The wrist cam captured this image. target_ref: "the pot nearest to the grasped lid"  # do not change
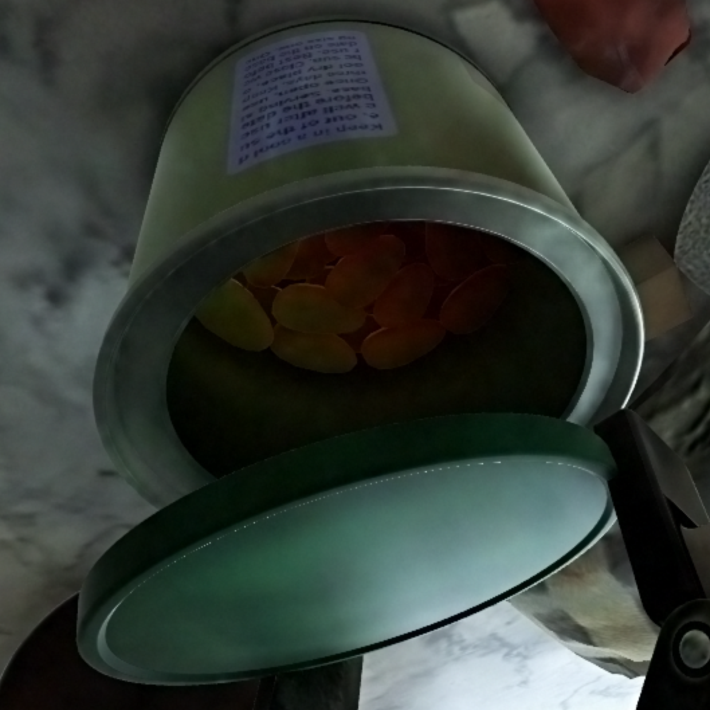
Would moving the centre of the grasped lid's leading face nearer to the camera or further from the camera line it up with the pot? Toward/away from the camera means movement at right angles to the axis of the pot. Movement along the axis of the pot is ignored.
nearer
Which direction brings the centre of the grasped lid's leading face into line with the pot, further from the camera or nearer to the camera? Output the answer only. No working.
nearer
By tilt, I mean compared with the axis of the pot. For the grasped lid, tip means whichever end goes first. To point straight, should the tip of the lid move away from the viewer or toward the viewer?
away
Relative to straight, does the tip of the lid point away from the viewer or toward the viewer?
toward
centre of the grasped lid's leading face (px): [374, 553]
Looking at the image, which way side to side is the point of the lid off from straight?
Left
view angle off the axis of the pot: 50.8°
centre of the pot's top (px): [395, 414]
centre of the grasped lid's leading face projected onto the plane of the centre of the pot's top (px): [368, 506]
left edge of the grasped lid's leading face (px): [102, 634]
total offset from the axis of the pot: 26 mm
